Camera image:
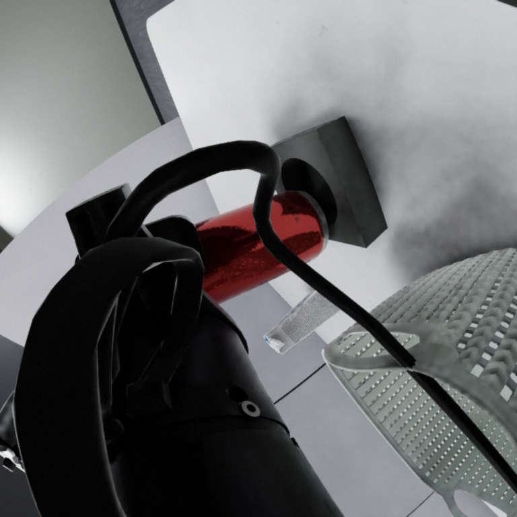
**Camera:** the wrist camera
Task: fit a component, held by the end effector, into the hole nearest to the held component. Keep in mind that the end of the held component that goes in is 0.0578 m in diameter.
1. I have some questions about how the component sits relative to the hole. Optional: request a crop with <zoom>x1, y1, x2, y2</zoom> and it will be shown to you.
<zoom>90, 90, 350, 350</zoom>
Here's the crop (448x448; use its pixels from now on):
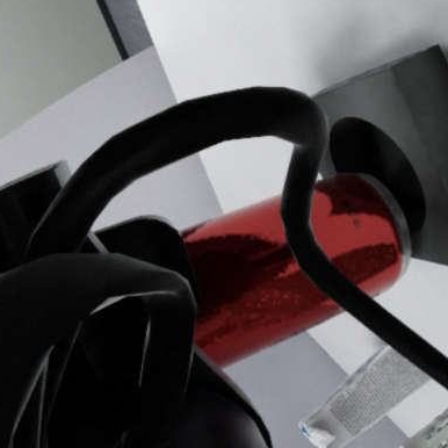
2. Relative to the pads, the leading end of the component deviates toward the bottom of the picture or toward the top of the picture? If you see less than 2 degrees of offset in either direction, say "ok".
ok
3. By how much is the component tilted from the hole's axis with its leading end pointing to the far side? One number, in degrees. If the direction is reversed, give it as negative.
5
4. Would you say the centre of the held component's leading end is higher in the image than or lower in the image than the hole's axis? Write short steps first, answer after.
Leading end at (374, 227), hole at (374, 179)
Gap along the axis ≈ 7.1 mm
Pushed straight in, it lands at (385, 219)
Its miss has a component of 39.6 px toward the bottom of the picture
Scale that way ≈ 2.2 px/mm
Offset = 39.6 / 2.2 = 18.0 mm
Answer: lower
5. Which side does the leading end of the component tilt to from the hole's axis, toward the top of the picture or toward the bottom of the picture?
down
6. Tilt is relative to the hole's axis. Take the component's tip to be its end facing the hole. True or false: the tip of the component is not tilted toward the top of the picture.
True
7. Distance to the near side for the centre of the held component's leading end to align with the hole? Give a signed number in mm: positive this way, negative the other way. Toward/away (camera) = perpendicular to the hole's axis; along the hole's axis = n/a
13.3
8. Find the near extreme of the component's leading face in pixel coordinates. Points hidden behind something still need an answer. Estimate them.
(403, 211)
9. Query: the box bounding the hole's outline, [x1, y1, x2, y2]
[329, 117, 425, 236]
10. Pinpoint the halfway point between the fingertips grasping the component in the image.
(128, 319)
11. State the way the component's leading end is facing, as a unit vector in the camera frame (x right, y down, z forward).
[0.87, -0.38, 0.31]
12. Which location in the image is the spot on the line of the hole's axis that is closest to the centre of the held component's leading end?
(362, 186)
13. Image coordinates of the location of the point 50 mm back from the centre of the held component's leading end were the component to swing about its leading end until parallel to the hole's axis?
(289, 289)
